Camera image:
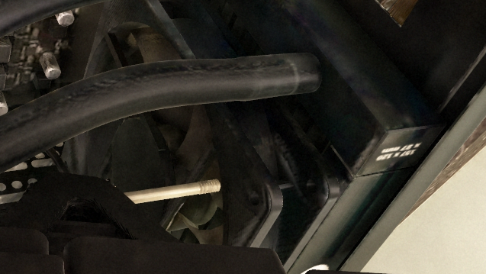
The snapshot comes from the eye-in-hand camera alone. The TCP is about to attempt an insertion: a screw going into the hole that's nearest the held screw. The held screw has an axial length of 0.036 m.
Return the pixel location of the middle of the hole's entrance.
(254, 198)

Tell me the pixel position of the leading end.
(218, 185)

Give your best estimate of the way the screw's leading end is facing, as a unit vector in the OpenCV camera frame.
[0.86, -0.04, 0.51]

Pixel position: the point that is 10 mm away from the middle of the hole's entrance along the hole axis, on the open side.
(224, 204)

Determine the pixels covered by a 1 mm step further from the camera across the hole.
2.0

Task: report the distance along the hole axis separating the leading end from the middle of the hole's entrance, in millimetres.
9

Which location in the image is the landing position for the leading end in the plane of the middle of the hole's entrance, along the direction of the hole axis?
(245, 180)

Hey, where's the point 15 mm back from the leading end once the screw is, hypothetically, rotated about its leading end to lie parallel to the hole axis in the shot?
(170, 193)

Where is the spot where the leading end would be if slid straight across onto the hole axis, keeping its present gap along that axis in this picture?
(226, 203)

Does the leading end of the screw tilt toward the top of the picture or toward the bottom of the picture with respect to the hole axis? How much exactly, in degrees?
1 degree down

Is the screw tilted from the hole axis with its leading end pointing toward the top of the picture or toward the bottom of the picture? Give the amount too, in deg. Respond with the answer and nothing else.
1 degree down

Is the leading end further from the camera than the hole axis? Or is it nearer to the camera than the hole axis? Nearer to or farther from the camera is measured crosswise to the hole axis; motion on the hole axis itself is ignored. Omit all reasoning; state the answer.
further

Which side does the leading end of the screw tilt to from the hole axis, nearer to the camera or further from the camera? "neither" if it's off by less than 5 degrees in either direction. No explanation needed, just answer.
neither

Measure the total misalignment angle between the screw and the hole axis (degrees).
2
